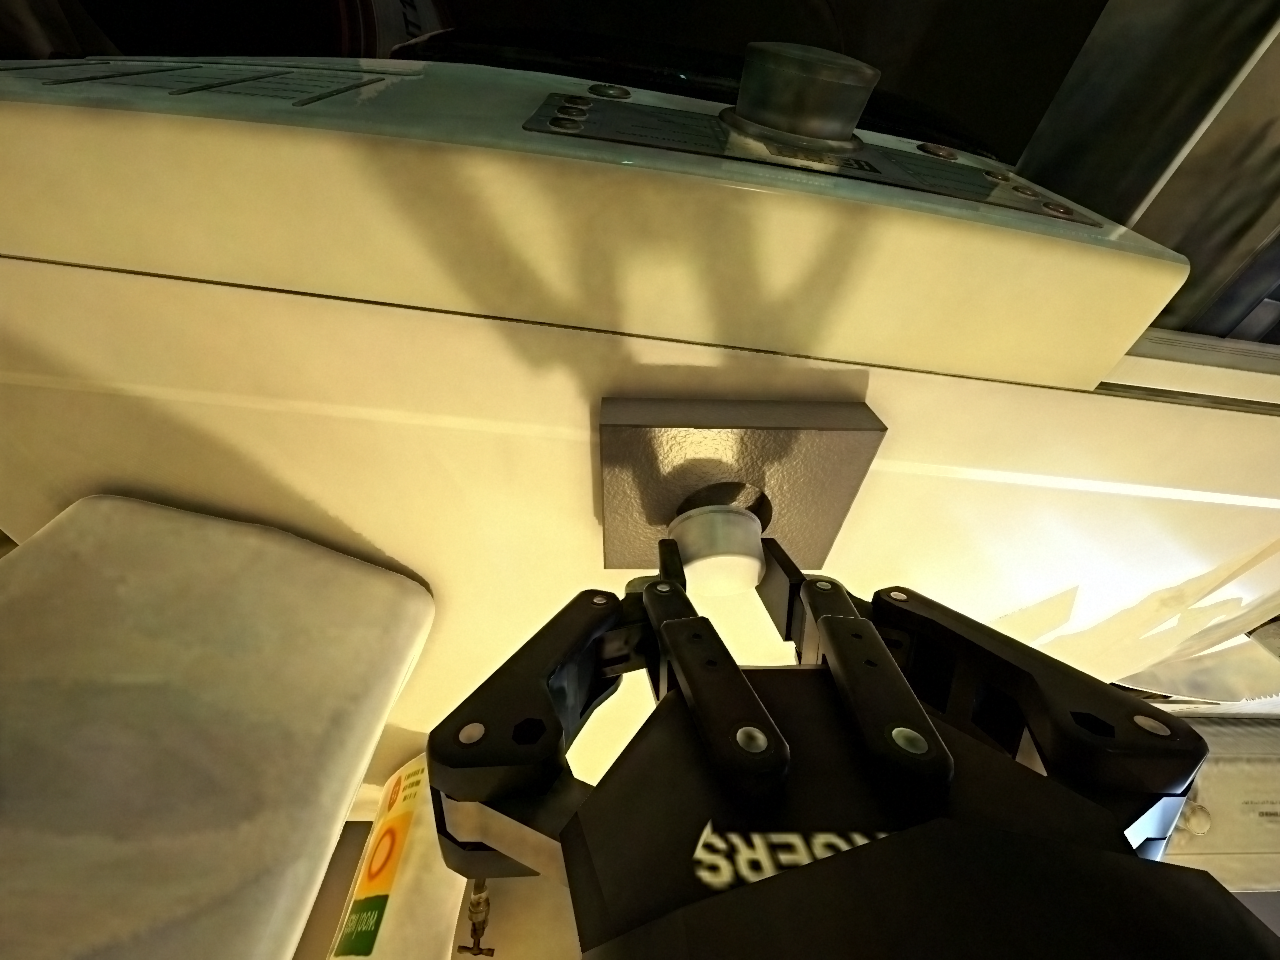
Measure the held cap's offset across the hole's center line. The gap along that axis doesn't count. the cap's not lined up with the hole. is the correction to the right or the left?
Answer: to the right
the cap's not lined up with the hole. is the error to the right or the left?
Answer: to the left
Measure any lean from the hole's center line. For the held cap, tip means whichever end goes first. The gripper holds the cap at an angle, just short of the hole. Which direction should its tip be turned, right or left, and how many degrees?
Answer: Left, 3.9 degrees
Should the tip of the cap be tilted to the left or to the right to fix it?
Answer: The tip should be tilted to the left.
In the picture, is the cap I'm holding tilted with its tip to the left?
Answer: No
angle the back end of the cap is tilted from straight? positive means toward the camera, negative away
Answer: -11.1°
